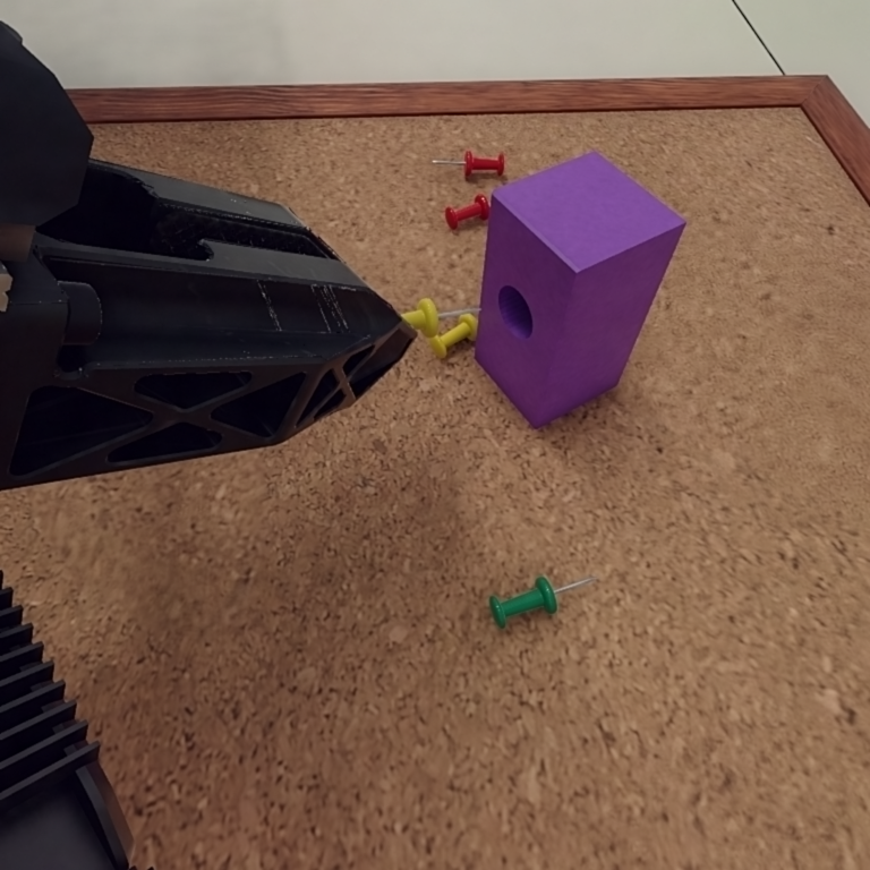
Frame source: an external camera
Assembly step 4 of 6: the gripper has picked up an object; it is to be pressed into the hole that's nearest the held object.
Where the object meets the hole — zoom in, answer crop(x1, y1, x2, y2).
crop(360, 180, 590, 410)
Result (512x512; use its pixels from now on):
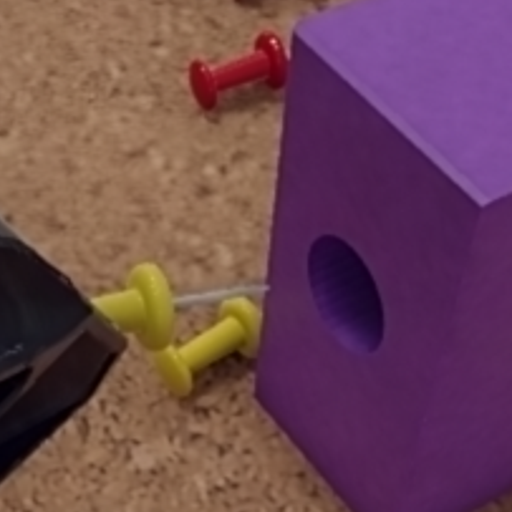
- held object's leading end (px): (270, 286)
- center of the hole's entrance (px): (344, 295)
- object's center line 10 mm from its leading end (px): (171, 304)
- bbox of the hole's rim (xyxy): [307, 234, 384, 355]
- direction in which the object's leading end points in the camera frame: [0.92, -0.23, 0.32]
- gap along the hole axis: 8.6 mm
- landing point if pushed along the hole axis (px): (344, 253)
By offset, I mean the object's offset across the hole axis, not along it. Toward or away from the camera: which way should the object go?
Away from the camera
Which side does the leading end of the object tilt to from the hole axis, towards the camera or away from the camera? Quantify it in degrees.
0°
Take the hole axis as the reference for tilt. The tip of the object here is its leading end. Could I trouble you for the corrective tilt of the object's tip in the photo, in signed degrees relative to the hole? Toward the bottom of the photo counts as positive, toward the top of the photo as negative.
-13°
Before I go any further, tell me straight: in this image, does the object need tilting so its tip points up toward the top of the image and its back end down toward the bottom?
Yes
